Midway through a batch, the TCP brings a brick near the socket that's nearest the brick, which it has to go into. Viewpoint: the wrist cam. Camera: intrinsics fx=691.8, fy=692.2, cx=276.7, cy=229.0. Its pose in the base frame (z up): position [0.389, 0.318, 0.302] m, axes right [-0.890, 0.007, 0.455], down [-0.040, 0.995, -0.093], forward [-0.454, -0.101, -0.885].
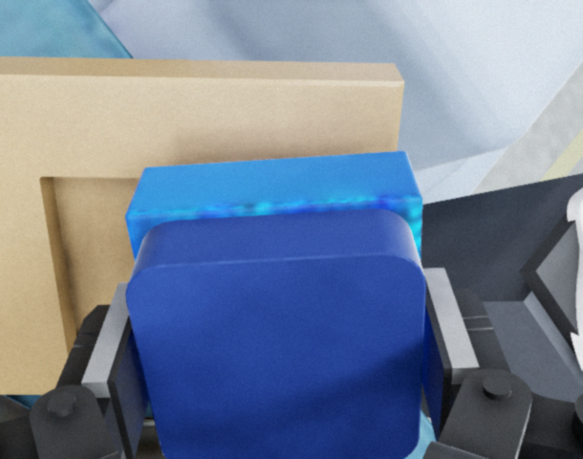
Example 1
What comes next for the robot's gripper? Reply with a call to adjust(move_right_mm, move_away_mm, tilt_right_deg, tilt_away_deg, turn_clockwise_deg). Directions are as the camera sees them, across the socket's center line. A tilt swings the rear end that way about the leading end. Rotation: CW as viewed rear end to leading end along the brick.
adjust(-31.7, 23.7, 1, -2, 6)

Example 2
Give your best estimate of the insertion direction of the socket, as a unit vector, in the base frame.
[-0.37, -0.57, -0.73]

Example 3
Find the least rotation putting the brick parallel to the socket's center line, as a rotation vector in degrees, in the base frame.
[2, -1, 0]

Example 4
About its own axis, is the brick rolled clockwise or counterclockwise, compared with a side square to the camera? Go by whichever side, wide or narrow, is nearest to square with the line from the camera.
counterclockwise

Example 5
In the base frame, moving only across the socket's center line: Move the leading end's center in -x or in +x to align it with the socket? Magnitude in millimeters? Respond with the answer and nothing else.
+x, 26.0 mm
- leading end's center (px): (283, 266)
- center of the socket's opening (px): (168, 280)
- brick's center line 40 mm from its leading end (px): (282, 372)
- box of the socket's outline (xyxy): [38, 176, 283, 368]
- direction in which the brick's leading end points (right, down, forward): [0.01, -0.52, 0.86]
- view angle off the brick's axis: 34°
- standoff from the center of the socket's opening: 23.1 mm
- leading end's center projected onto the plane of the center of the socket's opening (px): (281, 224)
